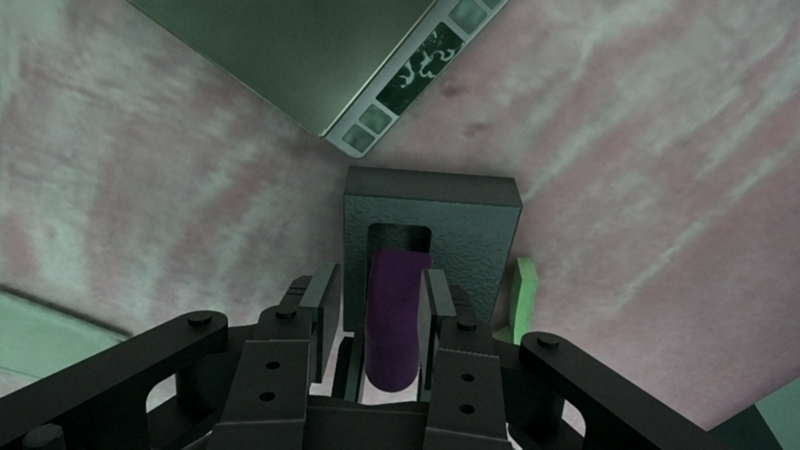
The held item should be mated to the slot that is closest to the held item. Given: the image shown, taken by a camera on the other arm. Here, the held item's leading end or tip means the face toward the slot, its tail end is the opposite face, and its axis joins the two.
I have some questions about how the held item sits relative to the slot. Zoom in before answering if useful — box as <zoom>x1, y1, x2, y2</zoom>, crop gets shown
<zoom>320, 140, 540, 360</zoom>
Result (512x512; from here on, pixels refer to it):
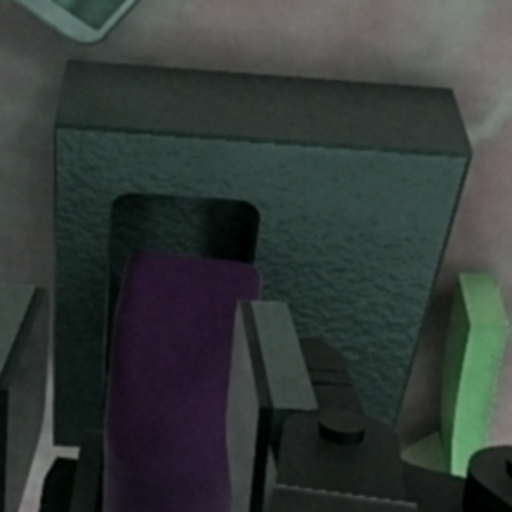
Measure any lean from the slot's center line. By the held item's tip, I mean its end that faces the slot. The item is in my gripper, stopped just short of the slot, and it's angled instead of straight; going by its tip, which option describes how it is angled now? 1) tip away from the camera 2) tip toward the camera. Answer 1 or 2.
2
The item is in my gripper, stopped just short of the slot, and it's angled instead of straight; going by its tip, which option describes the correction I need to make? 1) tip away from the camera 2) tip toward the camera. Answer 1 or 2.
1
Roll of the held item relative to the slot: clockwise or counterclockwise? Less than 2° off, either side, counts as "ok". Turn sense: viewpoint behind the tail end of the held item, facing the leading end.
ok
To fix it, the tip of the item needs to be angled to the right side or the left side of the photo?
It needs to be angled to the left side.
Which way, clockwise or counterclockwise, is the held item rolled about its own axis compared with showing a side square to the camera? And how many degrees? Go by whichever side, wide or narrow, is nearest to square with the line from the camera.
counterclockwise, 3°
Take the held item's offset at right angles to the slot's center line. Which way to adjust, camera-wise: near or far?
Near.
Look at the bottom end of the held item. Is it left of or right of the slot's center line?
right
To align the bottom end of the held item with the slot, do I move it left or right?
left
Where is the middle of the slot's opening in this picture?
(175,317)
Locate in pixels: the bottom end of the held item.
(187,359)
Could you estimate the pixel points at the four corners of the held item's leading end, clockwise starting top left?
(126,247), (264,262), (239,454), (123,440)
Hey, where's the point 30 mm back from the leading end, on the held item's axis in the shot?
(170,476)
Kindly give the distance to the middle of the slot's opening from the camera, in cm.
24.6 cm
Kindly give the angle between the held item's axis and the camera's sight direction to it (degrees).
50°
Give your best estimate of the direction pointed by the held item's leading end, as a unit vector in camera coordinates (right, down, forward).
[0.11, -0.66, 0.74]
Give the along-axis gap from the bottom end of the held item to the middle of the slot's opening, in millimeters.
8.1 mm
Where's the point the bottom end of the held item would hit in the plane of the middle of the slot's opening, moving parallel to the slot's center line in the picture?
(188,333)
